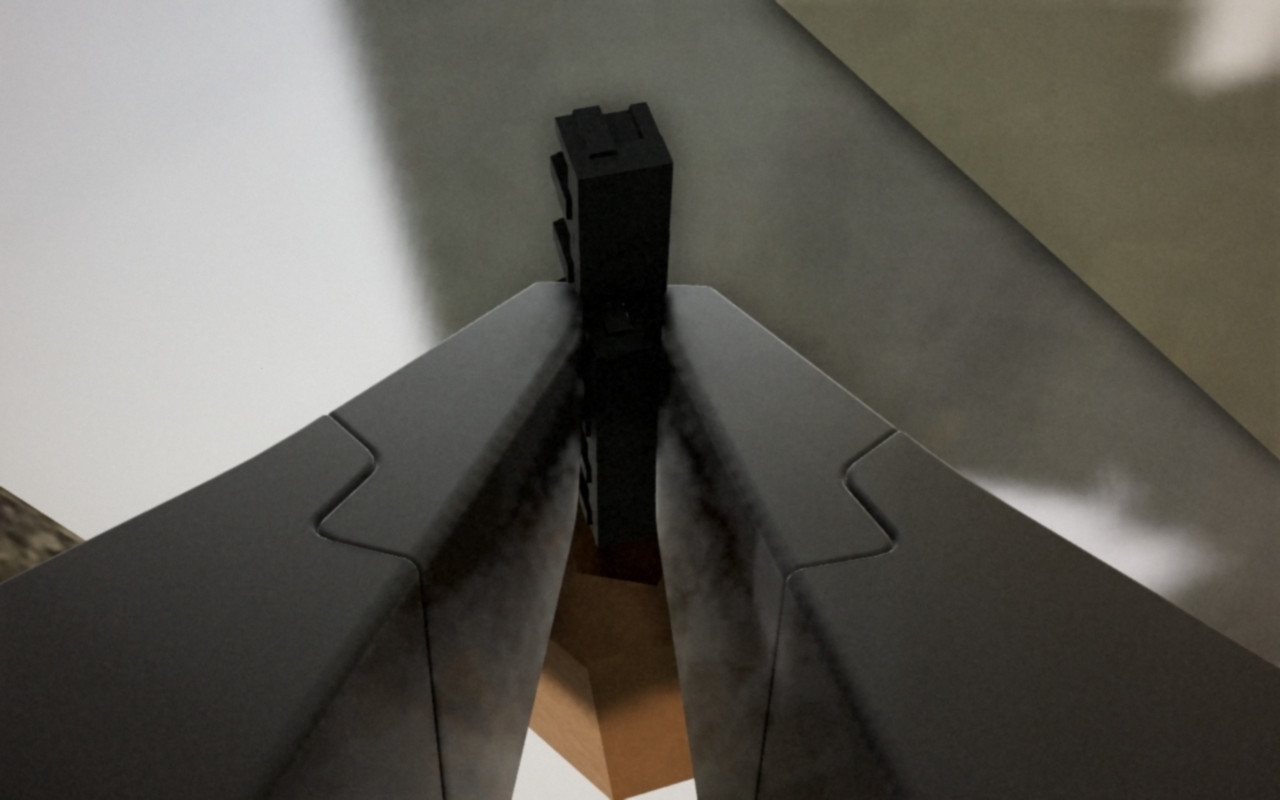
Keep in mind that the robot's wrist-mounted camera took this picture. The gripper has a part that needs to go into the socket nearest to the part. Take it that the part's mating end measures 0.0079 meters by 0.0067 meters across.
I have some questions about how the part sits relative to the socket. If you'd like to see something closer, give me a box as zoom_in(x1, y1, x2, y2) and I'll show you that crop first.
zoom_in(420, 160, 910, 650)
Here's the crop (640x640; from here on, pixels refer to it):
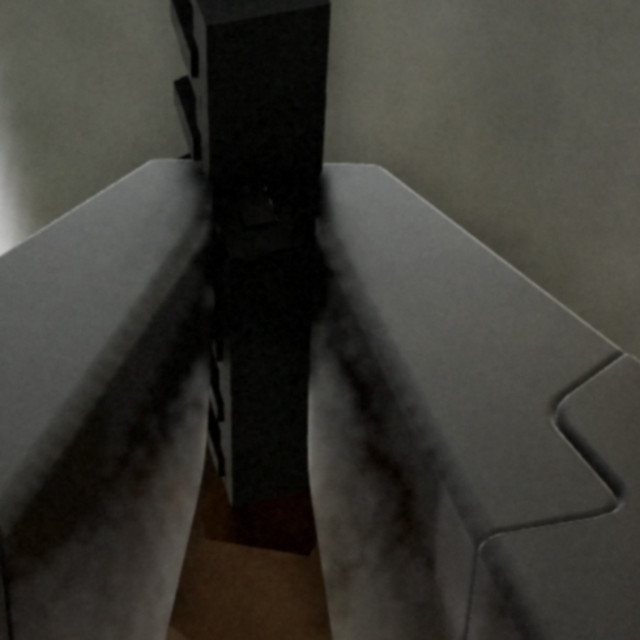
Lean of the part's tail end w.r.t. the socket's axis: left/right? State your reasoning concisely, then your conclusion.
Leading end at [266, 460]
30 mm back along its center line: [273, 183]
If it were straight, that would be at [223, 150]
The difference has a component of 44.1 px right
At about 16.97 px/mm, that's 44.1 / 16.97 = 2.6 mm
Its tail end leans asin(2.6 / 30) = 5° that way, so its leading end points left
=> Right
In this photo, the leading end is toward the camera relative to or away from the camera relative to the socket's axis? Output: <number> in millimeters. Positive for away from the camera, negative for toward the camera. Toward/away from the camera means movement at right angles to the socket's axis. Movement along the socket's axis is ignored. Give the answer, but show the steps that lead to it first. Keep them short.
Leading end at [266, 460], socket at [266, 502]
Gap along the axis ≈ 1.8 mm
Pushed straight in, it lands at [268, 476]
Its miss has a component of 25.7 px away from the camera
Scale that way ≈ 11.06 px/mm
Offset = 25.7 / 11.06 = 2.3 mm
=> 2.3
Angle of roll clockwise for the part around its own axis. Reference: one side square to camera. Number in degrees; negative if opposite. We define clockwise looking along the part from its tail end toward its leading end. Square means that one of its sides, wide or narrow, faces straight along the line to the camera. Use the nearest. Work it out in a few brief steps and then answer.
Across its leading end, its midline runs from [219, 471] to [313, 450]
Square to the camera, that would run from [218, 459] to [315, 462]
So it's rolled about 17° counterclockwise
=> -17
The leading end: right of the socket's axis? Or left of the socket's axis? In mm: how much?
0.4 mm right
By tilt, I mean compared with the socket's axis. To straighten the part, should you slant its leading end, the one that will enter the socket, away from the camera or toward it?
toward
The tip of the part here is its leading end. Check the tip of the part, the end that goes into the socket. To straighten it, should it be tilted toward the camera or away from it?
Toward the camera
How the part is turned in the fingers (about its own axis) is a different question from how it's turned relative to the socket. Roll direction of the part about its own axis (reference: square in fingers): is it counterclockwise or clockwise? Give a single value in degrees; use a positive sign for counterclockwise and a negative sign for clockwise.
17
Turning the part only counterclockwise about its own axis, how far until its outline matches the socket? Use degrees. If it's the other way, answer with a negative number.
-30
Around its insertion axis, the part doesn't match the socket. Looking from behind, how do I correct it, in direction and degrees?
Clockwise by 30°
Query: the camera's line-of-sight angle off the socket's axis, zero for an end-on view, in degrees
37
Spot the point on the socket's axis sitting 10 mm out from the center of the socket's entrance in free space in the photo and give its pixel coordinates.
[254, 414]
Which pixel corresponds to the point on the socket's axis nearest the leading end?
[264, 487]
